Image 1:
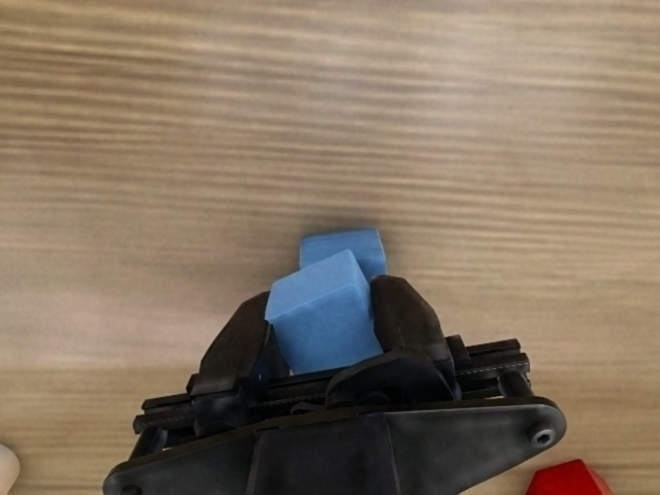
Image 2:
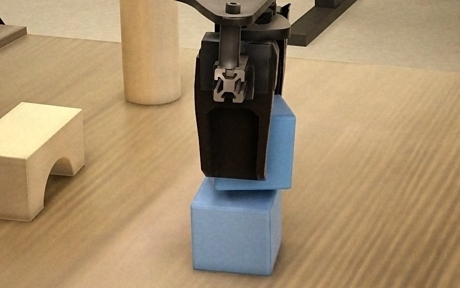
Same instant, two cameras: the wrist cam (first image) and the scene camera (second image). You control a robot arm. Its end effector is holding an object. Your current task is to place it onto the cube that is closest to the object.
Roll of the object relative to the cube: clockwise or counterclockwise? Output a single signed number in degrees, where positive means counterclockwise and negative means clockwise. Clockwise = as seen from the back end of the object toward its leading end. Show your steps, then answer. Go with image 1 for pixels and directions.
Across its leading end, its midline runs from (290, 316) to (368, 282)
Matched to the cube, that would run from (286, 303) to (371, 296)
So it's rolled about 21° counterclockwise
Answer: 21
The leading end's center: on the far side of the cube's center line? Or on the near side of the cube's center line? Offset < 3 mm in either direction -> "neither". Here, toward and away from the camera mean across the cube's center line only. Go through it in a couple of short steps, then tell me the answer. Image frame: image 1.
Image 1: leading end at (328, 299), cube at (346, 298)
Image 2: leading end at (245, 175), cube at (236, 190)
Let g be the gap along the axis, d the offset away from image 1's camera, and s the offset to the right in image 1
s ≈ -6.0 mm
In image 1 it looks -0.6 mm out along the axis: 0.5 g + 0.87 d + 0.03 s = -0.6
In image 2 it looks 5.3 mm out along the axis: 0.91 g + 0.07 d - 0.4 s = 5.3
Solving: g = 3.4 mm, d = -2.4 mm
Answer: neither
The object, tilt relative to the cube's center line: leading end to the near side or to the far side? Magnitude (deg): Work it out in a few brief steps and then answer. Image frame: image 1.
If it were straight, the object would be seen about 30° from end-on
It's seen about 27° from end-on
Its back end leans 30 - 27 = 3° to the near side, so its leading end points to the far side
Answer: 3° to the far side
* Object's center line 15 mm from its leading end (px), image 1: (328, 321)
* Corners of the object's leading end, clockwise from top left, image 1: (270, 283), (349, 246), (385, 316), (309, 348)
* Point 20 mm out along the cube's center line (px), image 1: (351, 330)
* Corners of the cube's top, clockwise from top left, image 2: (206, 172), (282, 177), (269, 209), (188, 204)
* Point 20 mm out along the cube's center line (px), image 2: (236, 138)
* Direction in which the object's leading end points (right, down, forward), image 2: [-0.05, 0.95, 0.32]
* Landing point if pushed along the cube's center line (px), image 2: (246, 184)
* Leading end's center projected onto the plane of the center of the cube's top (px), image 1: (328, 295)
